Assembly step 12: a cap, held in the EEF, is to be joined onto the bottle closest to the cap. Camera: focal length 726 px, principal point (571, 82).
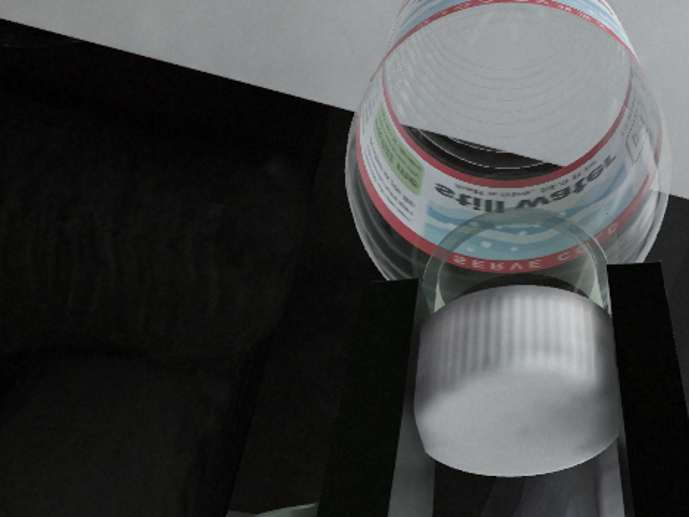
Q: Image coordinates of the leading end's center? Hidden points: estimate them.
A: (518, 347)
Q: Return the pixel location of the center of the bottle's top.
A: (518, 292)
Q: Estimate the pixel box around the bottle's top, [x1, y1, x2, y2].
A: [422, 212, 611, 364]
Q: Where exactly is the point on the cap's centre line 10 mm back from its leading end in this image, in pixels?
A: (519, 421)
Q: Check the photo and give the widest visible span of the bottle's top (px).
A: 189 px
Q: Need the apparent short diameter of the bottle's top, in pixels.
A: 150 px
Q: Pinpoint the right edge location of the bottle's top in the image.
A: (611, 285)
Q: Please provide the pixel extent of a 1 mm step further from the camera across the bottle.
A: 5.4
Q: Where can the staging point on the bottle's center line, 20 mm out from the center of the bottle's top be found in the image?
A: (522, 399)
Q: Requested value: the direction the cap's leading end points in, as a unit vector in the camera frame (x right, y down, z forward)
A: [-0.07, -0.62, 0.78]
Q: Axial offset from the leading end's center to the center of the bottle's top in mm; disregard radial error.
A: 11 mm
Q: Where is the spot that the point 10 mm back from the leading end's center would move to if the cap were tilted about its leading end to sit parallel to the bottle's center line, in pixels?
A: (521, 408)
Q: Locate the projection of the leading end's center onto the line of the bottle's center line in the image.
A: (520, 348)
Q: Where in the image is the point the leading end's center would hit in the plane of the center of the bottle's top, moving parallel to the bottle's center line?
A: (516, 291)
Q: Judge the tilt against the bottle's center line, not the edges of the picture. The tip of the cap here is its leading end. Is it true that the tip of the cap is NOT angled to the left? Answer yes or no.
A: yes
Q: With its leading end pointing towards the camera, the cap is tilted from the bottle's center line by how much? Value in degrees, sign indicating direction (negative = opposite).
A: 15
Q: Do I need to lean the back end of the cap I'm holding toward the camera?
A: Yes.
